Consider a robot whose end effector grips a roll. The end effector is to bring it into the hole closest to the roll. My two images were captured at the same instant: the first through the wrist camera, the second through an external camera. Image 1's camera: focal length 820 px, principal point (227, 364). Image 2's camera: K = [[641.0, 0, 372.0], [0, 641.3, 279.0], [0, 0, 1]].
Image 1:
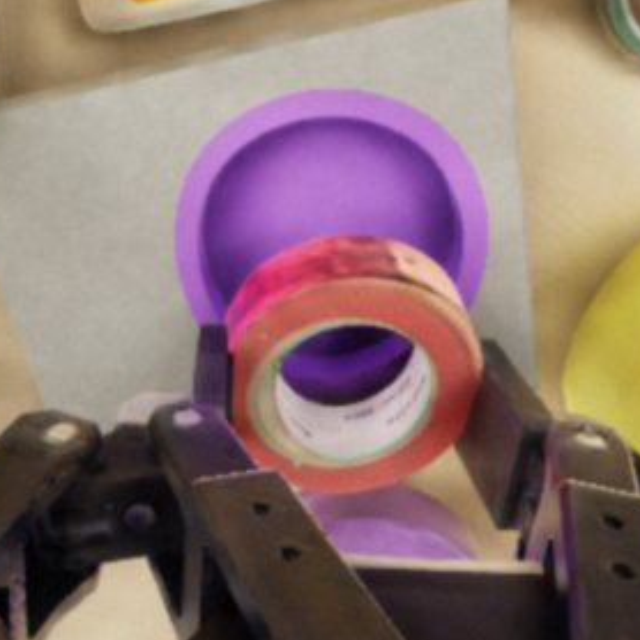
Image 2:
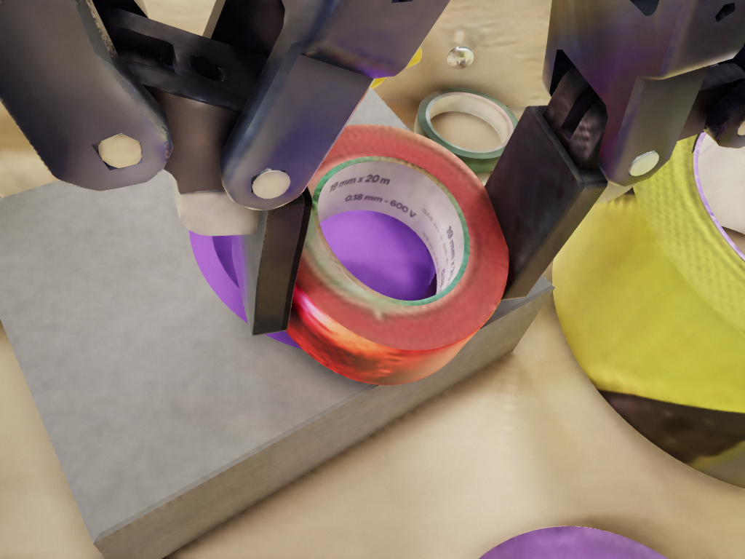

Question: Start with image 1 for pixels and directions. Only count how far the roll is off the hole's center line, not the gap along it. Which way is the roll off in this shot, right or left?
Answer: It's off to the right.

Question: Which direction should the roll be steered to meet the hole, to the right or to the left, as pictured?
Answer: It should be steered to the left.

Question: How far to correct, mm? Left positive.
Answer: 1.0 mm

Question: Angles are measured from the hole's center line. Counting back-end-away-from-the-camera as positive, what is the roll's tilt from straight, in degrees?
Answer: 9 degrees

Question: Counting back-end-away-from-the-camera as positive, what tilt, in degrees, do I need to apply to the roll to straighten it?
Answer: -9 degrees

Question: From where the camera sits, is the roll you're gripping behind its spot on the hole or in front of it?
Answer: Behind

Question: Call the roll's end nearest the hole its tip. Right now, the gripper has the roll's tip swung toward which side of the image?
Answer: Left

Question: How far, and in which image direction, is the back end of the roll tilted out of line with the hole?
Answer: 2° to the right

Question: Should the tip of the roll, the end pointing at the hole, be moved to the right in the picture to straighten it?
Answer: Yes
